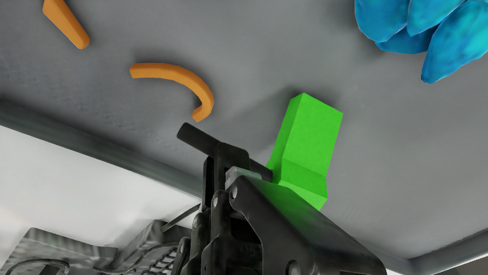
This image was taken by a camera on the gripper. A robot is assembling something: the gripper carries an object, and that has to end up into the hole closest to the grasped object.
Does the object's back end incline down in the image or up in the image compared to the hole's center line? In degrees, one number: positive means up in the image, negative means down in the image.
7
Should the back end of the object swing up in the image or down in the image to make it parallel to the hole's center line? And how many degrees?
Down, 7 degrees
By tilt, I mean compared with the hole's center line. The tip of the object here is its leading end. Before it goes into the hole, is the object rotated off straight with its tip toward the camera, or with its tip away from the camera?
It's rotated with its tip toward the camera.
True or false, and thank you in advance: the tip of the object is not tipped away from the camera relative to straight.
True
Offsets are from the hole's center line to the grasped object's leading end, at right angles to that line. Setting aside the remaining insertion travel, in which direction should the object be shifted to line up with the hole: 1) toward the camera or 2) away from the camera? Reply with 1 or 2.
2
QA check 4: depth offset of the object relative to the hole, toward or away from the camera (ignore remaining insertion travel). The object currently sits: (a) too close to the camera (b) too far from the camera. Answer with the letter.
a
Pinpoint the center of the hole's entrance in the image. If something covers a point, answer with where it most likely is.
x=268, y=178
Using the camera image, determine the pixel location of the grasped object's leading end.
x=269, y=178
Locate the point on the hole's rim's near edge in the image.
x=272, y=179
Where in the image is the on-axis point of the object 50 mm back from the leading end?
x=204, y=143
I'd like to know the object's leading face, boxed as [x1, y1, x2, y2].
[264, 171, 274, 186]
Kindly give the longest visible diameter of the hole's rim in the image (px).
20 px
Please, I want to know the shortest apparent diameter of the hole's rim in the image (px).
8 px
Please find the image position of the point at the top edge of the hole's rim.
x=272, y=168
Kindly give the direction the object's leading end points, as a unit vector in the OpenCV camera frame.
[0.85, 0.49, 0.20]
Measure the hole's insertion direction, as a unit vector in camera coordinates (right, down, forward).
[0.89, 0.39, 0.25]
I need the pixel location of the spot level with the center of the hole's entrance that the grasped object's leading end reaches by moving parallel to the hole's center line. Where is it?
x=272, y=180
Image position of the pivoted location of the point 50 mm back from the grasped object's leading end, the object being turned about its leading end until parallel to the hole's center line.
x=201, y=151
